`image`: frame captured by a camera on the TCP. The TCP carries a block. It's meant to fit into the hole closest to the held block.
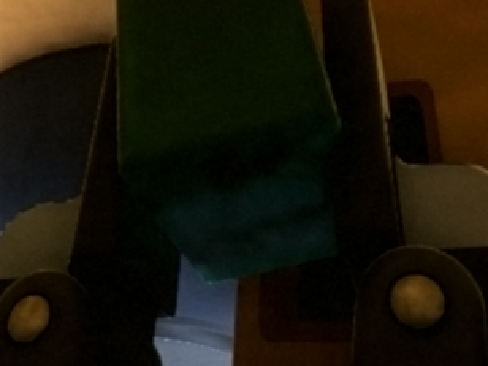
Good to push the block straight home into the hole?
Not yet. Roll the block 11.7° clockwise, as seen from its back end. Move the block 11.0 mm to the right and 6.0 mm toward the viewer. Then guide it straight in.
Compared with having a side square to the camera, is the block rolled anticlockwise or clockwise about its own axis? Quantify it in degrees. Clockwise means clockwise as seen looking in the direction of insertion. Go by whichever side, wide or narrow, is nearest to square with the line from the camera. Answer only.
clockwise, 11.4°
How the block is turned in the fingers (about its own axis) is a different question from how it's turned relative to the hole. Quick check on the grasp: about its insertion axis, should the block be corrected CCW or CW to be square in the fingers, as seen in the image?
CW
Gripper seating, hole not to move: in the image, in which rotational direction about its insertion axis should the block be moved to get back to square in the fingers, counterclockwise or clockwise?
Clockwise
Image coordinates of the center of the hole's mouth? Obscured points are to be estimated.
(351, 198)
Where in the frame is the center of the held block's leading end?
(266, 157)
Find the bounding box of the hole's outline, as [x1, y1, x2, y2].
[271, 94, 449, 319]
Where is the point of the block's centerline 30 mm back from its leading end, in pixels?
(218, 48)
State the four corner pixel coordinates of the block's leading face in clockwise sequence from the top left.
(183, 84), (315, 49), (372, 251), (204, 289)
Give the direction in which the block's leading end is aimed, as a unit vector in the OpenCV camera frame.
[0.27, 0.63, 0.73]
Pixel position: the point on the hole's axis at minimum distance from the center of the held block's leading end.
(340, 162)
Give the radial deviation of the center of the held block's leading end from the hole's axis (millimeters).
12.5 mm
